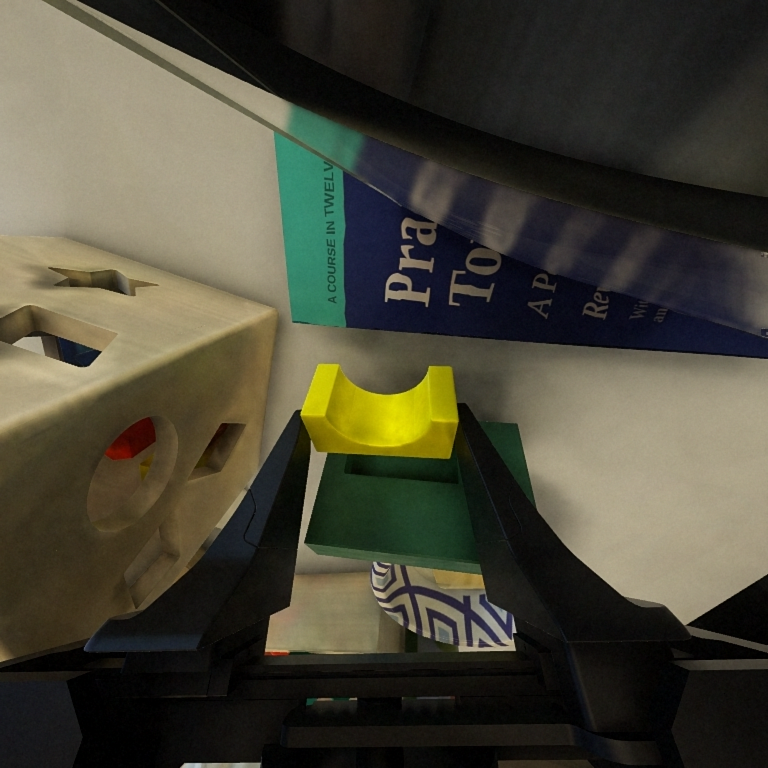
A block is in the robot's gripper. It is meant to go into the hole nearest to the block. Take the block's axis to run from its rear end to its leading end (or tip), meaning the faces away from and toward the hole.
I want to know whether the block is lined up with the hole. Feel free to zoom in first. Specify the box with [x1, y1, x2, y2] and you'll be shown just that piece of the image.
[300, 280, 550, 530]
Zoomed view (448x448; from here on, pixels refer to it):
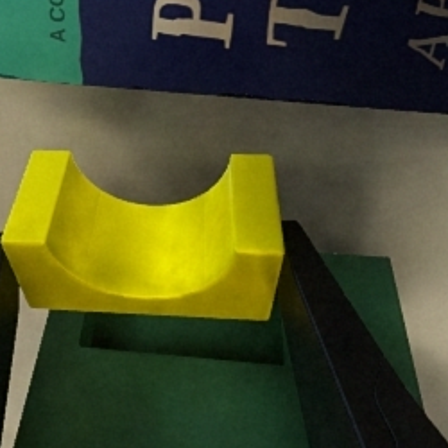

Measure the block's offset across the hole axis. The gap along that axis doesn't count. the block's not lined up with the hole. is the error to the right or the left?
to the left

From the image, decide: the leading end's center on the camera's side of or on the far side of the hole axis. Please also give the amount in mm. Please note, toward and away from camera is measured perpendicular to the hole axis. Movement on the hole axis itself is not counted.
Camera's side, 1 mm

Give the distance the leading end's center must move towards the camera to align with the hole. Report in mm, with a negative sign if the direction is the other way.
-1

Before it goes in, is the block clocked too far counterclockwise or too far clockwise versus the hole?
counterclockwise

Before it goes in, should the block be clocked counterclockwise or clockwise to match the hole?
clockwise

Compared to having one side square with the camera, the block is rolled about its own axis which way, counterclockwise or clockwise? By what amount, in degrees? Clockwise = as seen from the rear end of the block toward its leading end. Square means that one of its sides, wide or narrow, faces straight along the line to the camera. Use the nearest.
Clockwise, 9°
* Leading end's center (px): (151, 266)
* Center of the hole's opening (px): (187, 305)
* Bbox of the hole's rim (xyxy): [77, 254, 295, 366]
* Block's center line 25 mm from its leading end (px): (145, 204)
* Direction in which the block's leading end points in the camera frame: [0.05, 0.69, 0.72]
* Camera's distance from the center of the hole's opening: 15.8 cm
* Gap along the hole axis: 25 mm
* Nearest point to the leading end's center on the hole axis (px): (188, 262)
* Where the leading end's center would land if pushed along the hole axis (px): (155, 309)
